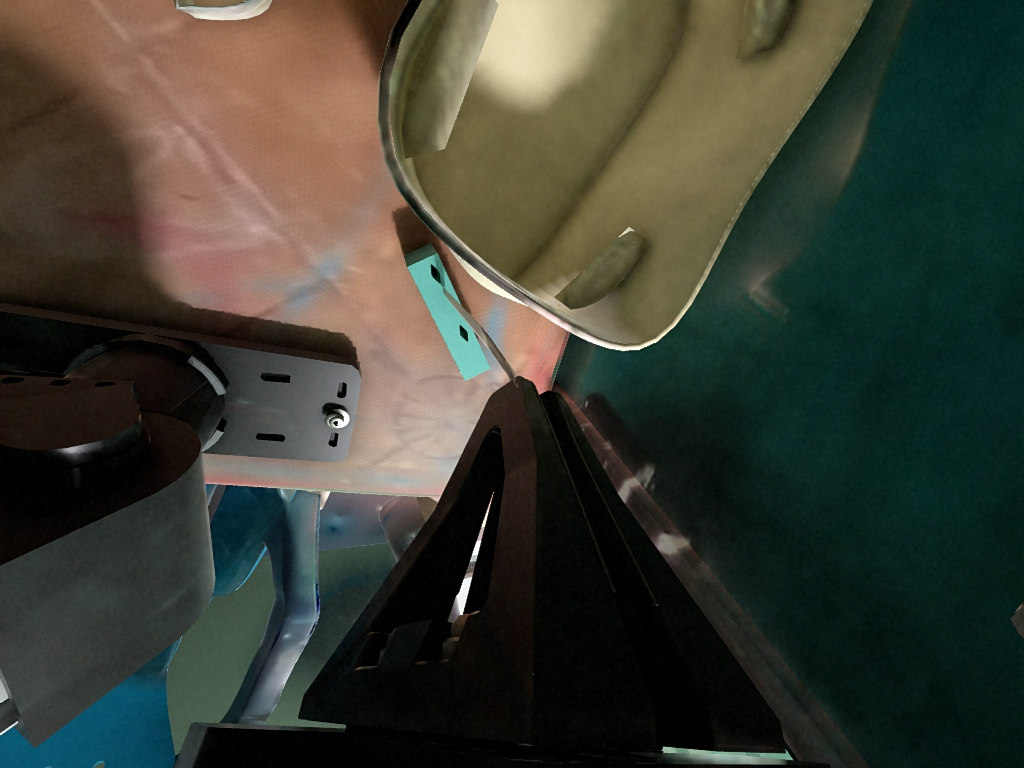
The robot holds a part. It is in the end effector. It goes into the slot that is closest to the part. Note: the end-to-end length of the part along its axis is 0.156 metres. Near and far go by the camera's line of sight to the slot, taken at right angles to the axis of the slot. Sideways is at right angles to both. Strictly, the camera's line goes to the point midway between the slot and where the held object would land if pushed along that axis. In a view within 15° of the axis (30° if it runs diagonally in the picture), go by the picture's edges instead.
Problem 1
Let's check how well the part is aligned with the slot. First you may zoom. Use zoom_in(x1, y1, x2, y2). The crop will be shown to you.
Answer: zoom_in(400, 240, 500, 340)
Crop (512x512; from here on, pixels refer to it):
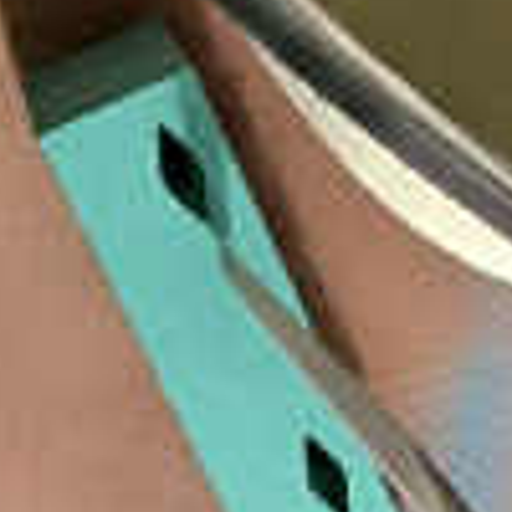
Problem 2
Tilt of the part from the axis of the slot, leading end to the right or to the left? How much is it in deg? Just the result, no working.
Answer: left, 2.2 degrees
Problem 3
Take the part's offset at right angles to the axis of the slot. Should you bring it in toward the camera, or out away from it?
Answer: In toward the camera
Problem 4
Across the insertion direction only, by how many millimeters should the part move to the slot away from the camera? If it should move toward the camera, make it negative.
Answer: -10 mm
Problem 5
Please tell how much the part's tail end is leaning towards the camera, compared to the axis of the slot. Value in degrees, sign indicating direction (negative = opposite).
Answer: 3.5
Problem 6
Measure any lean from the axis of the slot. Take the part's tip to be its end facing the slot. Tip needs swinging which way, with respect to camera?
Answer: Toward the camera.
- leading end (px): (230, 268)
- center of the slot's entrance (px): (182, 175)
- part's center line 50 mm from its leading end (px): (314, 377)
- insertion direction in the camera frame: [-0.27, -0.44, 0.86]
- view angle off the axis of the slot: 14.0 degrees
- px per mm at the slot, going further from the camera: 9.7
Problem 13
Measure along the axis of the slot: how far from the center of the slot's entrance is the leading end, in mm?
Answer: Hard to tell when looking along the axis: probably 0 to 8 mm. A look from the side would help.
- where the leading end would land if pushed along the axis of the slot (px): (225, 257)
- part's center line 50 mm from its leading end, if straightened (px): (311, 418)
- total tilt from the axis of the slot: 4.1 degrees
